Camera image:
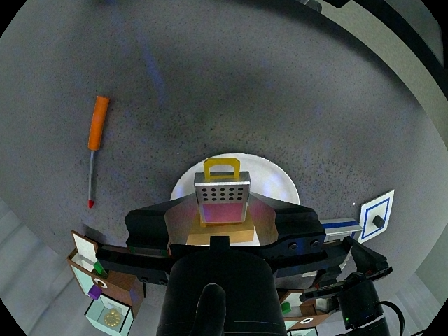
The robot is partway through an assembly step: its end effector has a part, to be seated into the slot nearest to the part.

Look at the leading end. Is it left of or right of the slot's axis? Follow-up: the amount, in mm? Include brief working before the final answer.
Leading end at [223, 217], slot at [221, 219]
Gap along the axis ≈ 4.9 mm
Pushed straight in, it lands at [223, 219]
Its miss has a component of 2.3 px right
Scale that way ≈ 0.83 px/mm
Offset = 2.3 / 0.83 = 2.8 mm
=> 2.8 mm right
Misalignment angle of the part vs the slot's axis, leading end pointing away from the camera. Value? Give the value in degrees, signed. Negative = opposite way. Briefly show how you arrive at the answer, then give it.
If it were straight, the part would be seen about 24° from end-on
It's seen about 30° from end-on
Its tail end leans 30 - 24 = 6° farther from the camera, so its leading end points closer to the camera
=> -6
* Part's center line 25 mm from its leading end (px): [222, 205]
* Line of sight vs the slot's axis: 23°
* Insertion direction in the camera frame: [0.11, 0.62, 0.77]
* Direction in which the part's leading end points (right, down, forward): [0.01, 0.72, 0.69]
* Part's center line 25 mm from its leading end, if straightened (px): [220, 208]
